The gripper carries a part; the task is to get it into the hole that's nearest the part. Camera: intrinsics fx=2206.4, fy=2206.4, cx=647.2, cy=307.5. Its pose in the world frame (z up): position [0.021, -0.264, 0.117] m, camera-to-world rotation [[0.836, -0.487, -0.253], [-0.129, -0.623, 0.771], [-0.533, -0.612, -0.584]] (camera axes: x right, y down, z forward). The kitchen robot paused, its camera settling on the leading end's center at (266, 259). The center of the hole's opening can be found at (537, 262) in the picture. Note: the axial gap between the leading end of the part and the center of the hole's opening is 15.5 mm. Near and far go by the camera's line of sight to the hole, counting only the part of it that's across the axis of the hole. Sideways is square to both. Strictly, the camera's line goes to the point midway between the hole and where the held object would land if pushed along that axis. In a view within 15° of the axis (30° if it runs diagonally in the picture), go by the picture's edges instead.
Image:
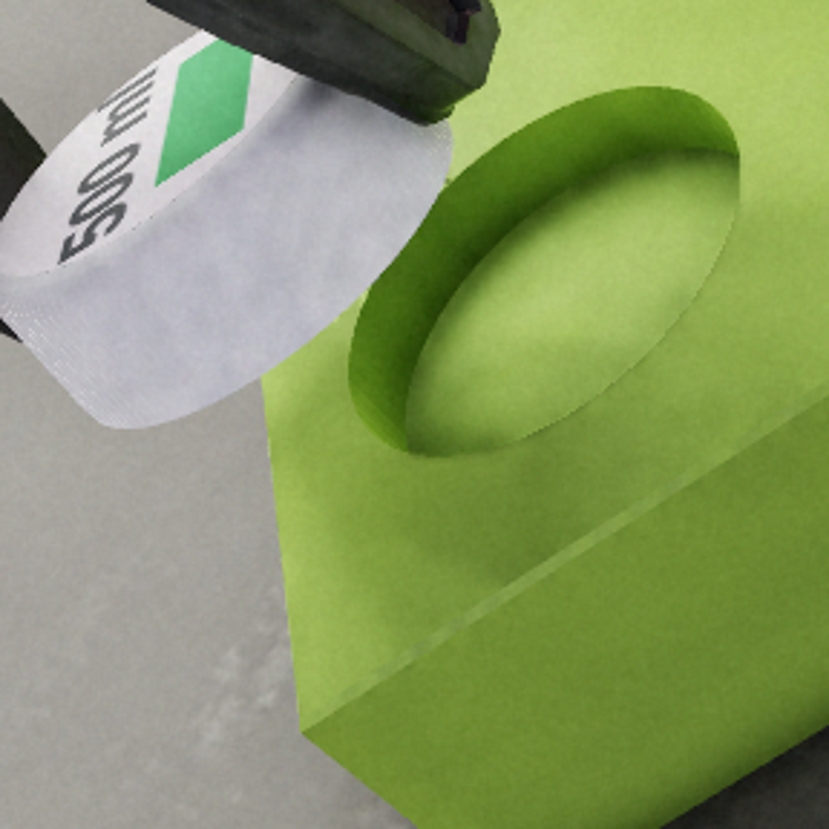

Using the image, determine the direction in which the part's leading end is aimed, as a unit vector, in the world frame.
[-0.01, -0.14, -0.99]
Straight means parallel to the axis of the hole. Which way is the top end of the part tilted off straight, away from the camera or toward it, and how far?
Away from the camera, 7 degrees
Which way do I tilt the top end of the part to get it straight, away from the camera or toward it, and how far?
Toward the camera, 7 degrees
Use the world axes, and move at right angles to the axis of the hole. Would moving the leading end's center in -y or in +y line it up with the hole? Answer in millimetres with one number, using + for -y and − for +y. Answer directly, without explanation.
-4.7
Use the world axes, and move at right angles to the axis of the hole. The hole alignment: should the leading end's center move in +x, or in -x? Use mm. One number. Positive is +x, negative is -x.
13.4
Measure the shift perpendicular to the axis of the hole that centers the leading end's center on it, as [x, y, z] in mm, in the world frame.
[13.4, 4.7, 0.0]
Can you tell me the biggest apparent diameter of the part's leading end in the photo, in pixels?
464
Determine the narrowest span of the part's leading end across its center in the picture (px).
165
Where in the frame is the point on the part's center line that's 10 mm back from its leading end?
(176, 156)
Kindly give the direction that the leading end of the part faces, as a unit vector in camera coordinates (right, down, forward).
[0.54, 0.70, 0.47]
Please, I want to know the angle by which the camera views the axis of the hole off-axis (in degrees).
57
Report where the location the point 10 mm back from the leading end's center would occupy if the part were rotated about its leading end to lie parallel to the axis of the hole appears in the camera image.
(173, 168)
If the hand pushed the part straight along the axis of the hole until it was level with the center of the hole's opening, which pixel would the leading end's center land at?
(396, 388)
